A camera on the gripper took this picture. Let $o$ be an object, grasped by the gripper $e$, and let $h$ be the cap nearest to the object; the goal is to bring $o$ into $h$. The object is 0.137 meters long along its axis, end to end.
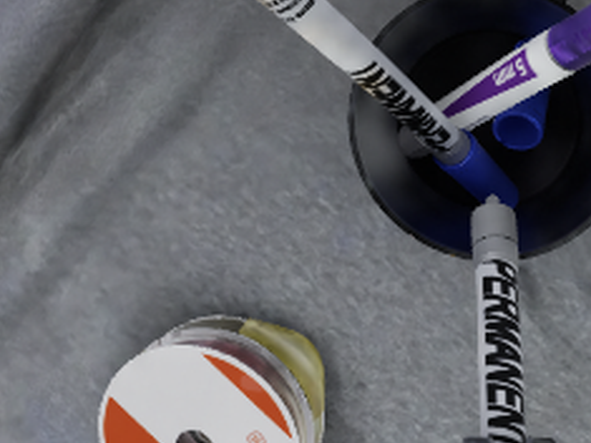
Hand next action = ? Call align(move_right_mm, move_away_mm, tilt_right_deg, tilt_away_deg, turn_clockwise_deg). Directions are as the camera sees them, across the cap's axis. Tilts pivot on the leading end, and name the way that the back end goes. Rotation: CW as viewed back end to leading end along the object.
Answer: align(3.0, 4.5, -13, -2, 0)
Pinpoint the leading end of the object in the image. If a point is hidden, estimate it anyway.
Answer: (492, 196)
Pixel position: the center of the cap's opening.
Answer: (517, 131)
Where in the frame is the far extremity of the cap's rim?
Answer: (513, 146)
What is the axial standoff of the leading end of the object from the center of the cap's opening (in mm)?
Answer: 36 mm
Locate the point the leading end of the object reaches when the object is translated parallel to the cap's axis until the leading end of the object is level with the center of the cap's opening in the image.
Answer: (510, 119)
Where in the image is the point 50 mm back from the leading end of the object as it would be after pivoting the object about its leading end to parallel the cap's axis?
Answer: (457, 336)
